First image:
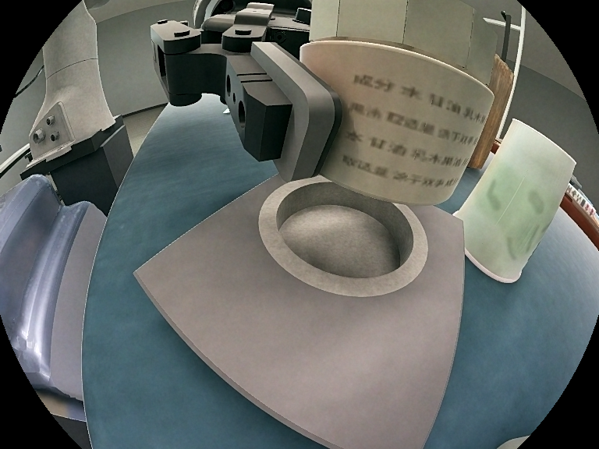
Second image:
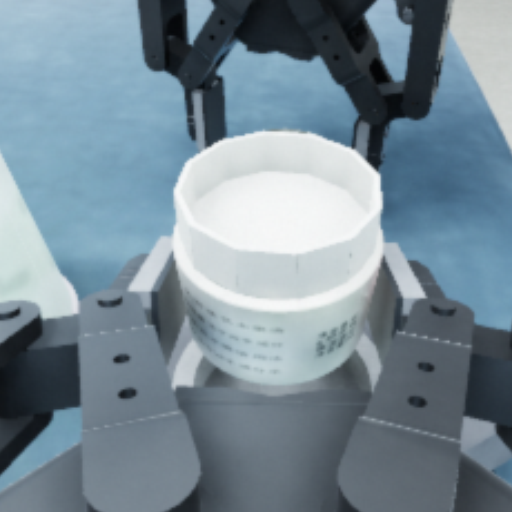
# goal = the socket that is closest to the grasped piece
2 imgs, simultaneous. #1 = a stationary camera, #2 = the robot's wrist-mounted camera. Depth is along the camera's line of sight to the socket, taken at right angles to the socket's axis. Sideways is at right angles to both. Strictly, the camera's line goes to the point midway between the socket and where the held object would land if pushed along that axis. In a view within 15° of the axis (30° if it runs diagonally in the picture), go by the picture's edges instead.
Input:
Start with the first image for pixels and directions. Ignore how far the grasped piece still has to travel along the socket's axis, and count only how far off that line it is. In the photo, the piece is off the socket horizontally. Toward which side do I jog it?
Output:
The left side
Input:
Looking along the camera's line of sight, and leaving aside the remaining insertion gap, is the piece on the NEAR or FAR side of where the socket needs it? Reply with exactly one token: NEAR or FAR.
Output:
NEAR
